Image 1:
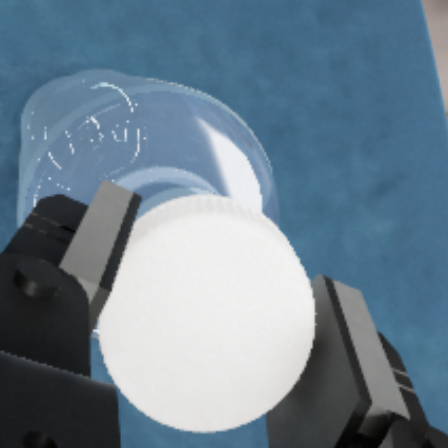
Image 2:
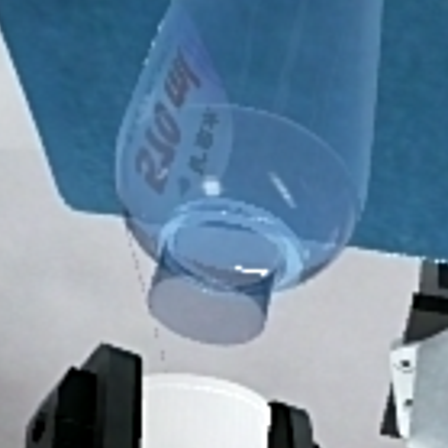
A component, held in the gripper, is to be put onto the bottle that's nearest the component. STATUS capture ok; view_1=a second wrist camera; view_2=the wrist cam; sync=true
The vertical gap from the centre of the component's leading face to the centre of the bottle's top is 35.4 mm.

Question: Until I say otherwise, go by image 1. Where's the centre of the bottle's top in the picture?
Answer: (161, 246)
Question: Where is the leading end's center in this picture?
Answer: (202, 296)
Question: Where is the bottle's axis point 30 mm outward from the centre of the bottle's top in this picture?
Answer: (192, 288)
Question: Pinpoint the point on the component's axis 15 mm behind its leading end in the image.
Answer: (208, 323)
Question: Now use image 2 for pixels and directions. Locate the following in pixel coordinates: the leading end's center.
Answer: (187, 407)
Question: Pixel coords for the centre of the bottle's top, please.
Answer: (228, 260)
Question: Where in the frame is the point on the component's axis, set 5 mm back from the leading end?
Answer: (185, 432)
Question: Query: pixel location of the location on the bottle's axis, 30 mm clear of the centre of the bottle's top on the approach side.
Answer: (196, 383)
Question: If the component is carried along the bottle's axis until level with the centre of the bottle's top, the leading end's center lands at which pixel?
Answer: (226, 261)
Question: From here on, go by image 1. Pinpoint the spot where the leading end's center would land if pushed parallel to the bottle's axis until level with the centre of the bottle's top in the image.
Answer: (163, 244)
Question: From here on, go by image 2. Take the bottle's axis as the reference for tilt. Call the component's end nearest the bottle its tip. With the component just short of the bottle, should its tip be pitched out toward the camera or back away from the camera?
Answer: Back away from the camera
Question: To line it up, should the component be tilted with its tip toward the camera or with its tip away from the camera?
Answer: Tilt it 3° with its tip away from the camera.
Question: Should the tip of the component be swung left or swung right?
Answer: It should be swung right.
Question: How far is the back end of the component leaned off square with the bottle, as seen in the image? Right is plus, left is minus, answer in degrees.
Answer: 10°
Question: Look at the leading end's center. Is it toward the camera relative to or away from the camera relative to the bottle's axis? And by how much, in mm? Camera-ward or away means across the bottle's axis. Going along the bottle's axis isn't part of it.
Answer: away, 0.3 mm
